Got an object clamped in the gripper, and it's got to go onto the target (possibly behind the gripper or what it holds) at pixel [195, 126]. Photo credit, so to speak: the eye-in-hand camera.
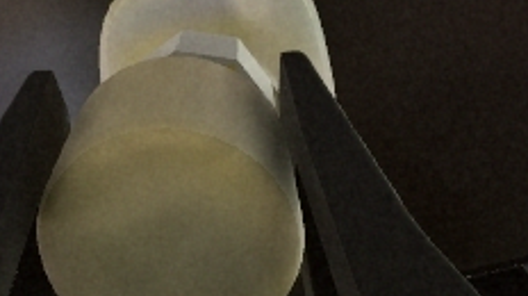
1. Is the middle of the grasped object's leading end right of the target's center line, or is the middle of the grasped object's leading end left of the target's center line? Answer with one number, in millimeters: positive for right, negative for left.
-2
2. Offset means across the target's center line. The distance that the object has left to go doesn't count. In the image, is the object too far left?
Yes
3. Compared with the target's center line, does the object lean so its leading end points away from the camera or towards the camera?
towards
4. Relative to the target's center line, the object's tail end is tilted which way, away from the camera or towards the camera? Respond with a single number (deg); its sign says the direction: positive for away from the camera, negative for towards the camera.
+7
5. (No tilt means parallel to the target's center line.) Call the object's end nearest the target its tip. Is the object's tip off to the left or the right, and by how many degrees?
The left, 3°
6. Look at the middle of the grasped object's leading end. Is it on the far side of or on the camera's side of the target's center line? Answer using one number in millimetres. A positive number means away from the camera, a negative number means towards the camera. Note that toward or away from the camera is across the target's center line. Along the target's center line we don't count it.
0
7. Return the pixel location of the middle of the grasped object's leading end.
(177, 159)
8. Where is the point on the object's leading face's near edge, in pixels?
(197, 57)
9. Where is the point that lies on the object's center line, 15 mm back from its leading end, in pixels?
(171, 220)
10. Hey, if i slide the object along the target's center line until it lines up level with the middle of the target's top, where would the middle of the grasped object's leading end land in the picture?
(185, 123)
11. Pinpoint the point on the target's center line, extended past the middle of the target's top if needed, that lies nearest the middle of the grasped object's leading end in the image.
(189, 163)
